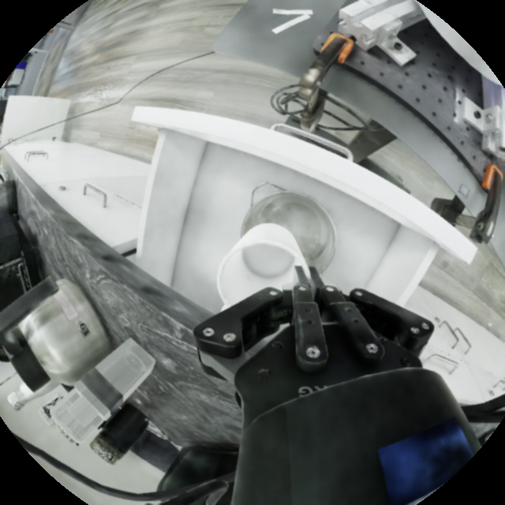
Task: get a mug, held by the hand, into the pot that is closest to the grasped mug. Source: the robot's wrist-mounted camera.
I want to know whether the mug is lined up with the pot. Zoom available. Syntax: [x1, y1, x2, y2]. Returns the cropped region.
[200, 140, 370, 310]
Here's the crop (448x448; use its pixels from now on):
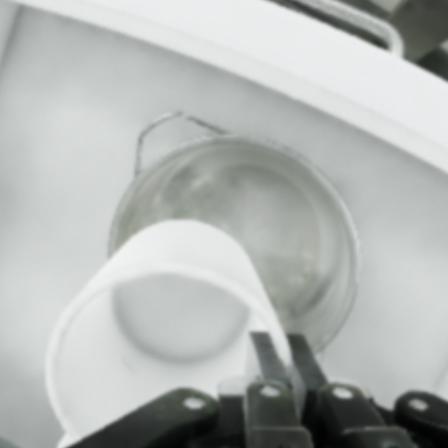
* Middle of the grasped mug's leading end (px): (181, 294)
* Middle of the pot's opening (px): (230, 265)
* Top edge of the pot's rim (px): (234, 142)
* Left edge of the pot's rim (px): (114, 256)
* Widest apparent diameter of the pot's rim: 239 px
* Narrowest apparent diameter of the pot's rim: 229 px
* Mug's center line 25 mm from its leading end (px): (178, 314)
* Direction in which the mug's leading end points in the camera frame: [0.12, -0.32, 0.94]
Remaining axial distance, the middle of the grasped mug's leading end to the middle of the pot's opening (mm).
Hard to tell from this far: probably 19 to 46 mm. A closer look would settle it.
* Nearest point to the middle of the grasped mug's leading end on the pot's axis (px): (220, 282)
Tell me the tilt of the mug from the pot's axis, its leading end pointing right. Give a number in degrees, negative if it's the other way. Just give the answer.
-10
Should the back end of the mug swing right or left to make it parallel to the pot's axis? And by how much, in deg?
10° left
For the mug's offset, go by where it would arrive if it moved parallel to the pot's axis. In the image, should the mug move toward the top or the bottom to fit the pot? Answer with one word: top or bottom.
top
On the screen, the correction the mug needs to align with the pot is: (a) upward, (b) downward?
(a) upward
